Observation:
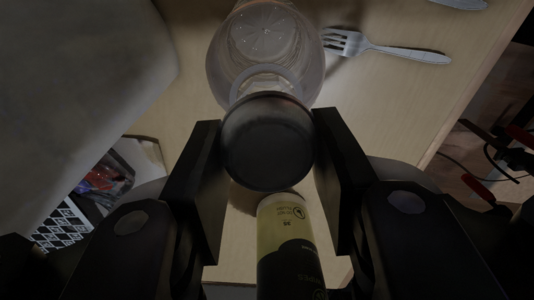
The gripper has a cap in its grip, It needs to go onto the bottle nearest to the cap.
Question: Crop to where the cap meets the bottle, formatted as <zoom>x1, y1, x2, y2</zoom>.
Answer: <zoom>170, 20, 370, 220</zoom>
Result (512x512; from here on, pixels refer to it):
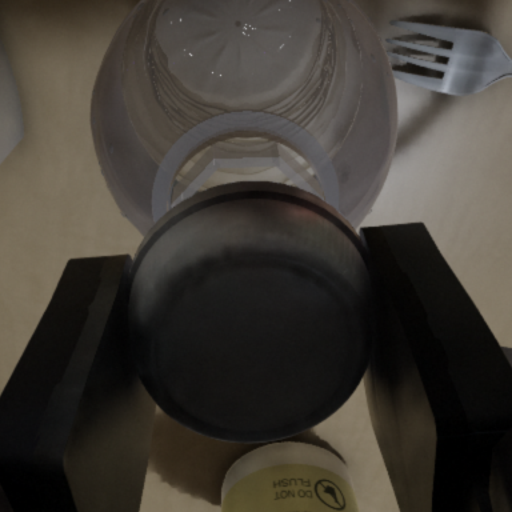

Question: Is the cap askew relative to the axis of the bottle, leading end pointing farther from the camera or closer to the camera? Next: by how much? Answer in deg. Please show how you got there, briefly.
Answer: If it were straight, the cap would be seen about 32° from end-on
It's seen about 30° from end-on
Its tail end leans 32 - 30 = 2° closer to the camera, so its leading end points farther from the camera
Answer: farther, 2°

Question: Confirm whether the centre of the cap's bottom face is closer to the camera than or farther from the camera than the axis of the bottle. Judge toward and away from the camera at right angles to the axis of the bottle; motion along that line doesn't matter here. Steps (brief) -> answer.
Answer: Leading end at [250, 301], bottle at [248, 230]
Gap along the axis ≈ 24.4 mm
Pushed straight on, it lands at [245, 217]
Its miss has a component of 14.0 px closer to the camera
Scale that way ≈ 6.03 px/mm
Offset = 14.0 / 6.03 = 2.3 mm
Answer: closer

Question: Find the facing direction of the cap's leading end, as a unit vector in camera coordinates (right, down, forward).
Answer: [-0.04, -0.54, 0.84]

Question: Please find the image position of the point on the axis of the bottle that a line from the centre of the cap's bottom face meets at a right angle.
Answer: [253, 317]
